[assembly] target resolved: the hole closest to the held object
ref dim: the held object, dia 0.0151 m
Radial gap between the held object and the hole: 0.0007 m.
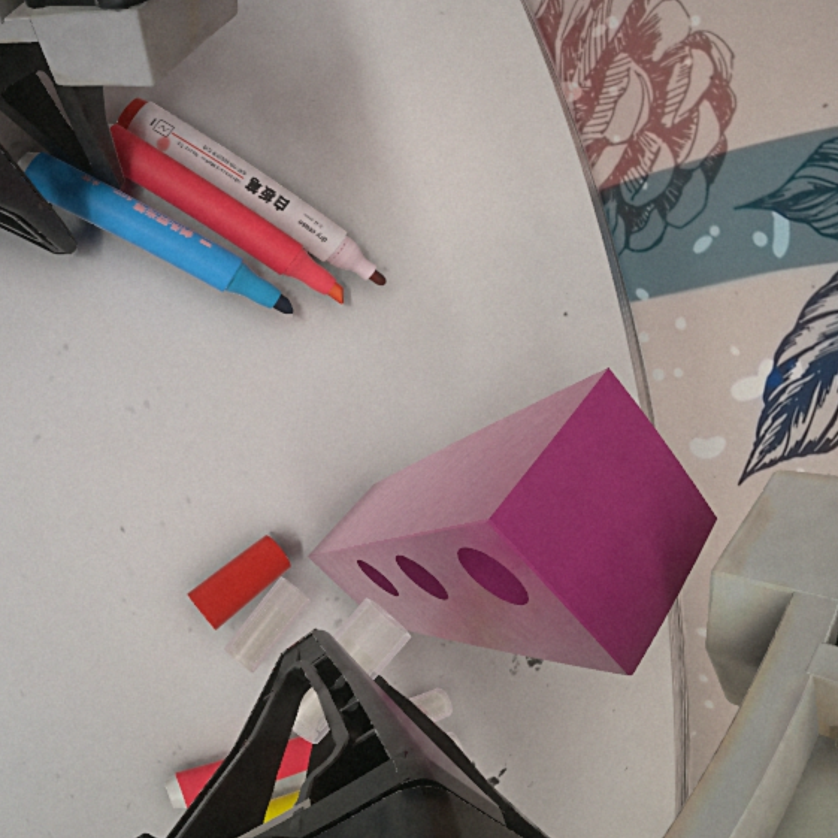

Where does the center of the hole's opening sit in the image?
[421, 577]
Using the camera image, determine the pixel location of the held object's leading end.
[388, 617]
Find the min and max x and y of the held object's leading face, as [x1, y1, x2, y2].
[366, 597, 411, 637]
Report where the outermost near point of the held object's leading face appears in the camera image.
[390, 615]
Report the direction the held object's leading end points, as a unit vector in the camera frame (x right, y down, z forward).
[0.64, -0.72, 0.28]
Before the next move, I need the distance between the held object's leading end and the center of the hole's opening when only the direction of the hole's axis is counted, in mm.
11.5
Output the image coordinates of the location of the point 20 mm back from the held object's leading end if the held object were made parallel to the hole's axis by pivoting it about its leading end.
[338, 678]
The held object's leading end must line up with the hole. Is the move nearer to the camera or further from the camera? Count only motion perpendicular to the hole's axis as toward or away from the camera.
nearer
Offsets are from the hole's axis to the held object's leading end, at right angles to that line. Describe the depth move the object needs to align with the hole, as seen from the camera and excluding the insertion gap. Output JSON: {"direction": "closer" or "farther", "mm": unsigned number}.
{"direction": "closer", "mm": 7.3}
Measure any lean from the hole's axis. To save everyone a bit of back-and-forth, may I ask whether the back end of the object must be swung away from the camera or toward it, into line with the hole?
Toward
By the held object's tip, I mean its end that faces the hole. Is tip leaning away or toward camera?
toward
